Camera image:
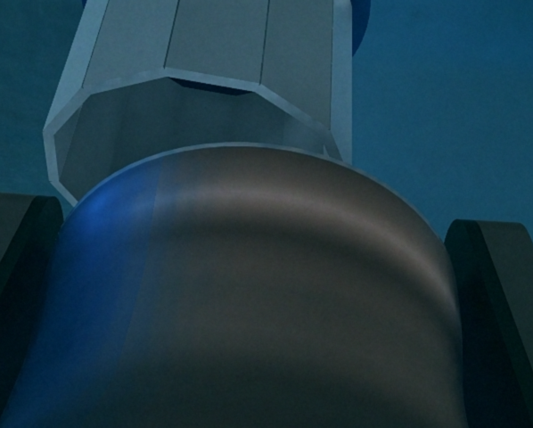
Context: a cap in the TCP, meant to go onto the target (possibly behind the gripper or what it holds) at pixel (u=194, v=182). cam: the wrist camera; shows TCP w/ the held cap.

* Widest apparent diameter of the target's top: 312 px
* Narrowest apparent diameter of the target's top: 186 px
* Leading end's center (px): (247, 309)
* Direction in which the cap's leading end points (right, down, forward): [0.10, -0.64, 0.76]
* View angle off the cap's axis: 48 degrees
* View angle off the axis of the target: 53 degrees
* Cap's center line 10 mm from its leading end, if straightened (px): (239, 391)
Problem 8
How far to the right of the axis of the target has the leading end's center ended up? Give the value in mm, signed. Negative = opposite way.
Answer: 8.6
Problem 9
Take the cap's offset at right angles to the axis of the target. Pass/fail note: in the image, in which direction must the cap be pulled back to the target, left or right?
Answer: Left
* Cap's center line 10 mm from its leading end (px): (241, 379)
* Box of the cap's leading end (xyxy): [50, 141, 456, 423]
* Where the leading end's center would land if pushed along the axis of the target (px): (259, 188)
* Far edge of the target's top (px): (189, 259)
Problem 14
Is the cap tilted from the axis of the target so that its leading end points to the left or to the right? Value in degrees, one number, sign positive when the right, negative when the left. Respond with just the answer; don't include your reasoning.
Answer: 1
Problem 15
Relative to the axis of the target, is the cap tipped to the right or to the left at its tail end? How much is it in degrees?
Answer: Left, 1 degree
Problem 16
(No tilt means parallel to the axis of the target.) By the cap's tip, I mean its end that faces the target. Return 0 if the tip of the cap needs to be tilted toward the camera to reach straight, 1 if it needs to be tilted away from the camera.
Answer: 0
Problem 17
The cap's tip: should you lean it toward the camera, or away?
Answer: toward
